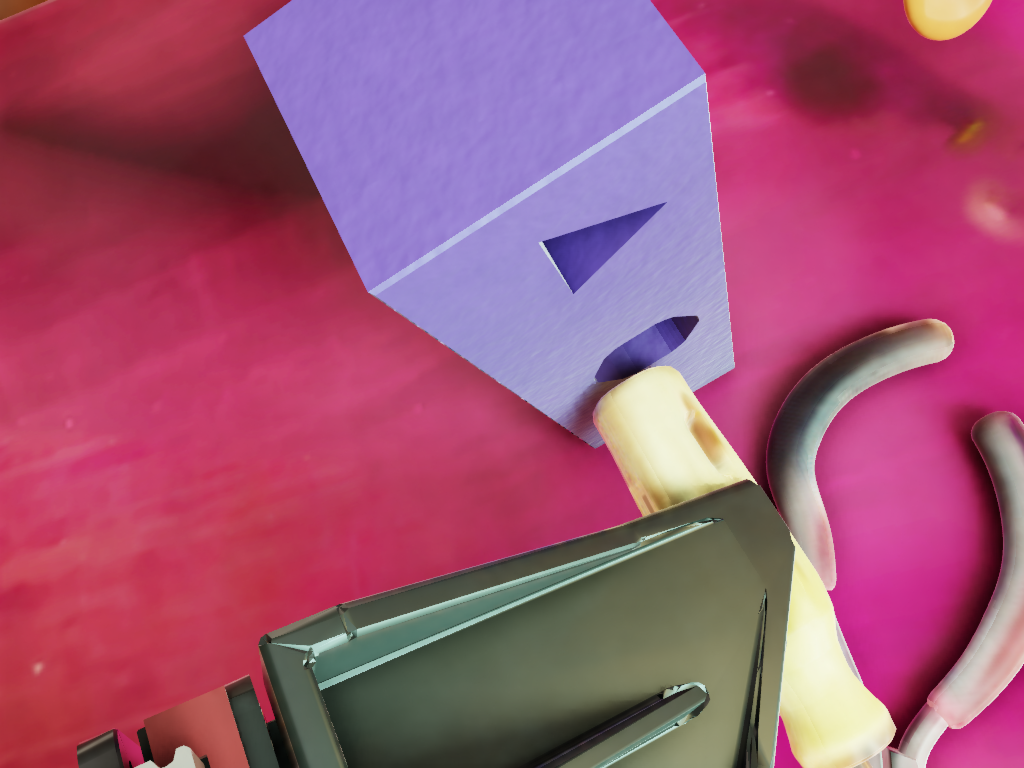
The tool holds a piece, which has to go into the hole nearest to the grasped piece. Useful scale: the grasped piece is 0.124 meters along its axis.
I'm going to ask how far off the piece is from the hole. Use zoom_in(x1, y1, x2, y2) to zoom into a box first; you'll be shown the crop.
zoom_in(390, 190, 960, 760)
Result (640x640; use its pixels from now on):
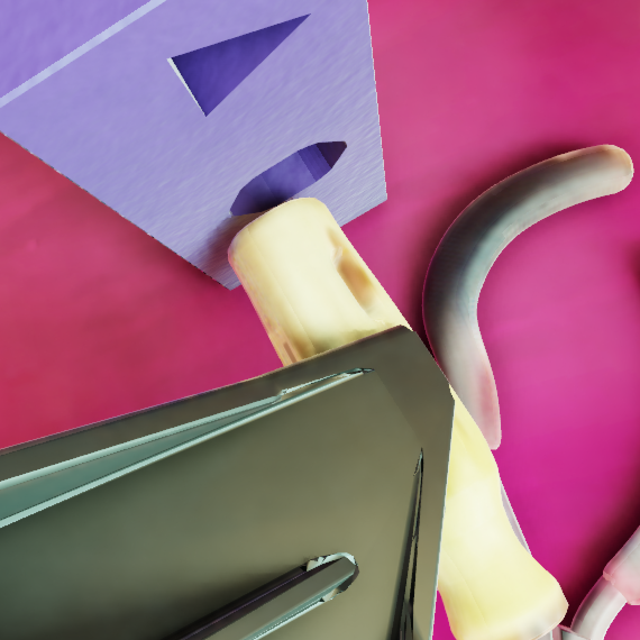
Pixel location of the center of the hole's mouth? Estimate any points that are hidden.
(287, 179)
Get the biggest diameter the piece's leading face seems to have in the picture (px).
108
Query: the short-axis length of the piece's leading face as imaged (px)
25
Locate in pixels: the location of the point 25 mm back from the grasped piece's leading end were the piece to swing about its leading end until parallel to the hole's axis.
(352, 361)
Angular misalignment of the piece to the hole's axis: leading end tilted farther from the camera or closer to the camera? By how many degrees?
1° closer
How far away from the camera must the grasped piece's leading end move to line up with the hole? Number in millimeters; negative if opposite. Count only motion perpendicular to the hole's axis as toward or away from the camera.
-5
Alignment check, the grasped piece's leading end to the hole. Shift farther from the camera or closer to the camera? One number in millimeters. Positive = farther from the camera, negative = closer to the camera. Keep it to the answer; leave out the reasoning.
-5
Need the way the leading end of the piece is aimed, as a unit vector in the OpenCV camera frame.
[-0.46, -0.83, 0.32]
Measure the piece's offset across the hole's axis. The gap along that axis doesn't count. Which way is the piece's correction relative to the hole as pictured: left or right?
Right
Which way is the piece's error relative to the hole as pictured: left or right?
Left
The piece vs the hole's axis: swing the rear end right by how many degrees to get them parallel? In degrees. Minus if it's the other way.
0
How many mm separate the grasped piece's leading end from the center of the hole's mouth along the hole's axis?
3 mm
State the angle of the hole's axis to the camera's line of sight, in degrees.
73
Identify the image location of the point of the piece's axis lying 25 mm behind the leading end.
(354, 361)
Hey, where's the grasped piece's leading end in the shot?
(270, 223)
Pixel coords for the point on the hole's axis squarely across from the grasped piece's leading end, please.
(298, 197)
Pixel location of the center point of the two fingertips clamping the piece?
(421, 436)
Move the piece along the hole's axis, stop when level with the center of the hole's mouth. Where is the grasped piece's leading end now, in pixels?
(260, 206)
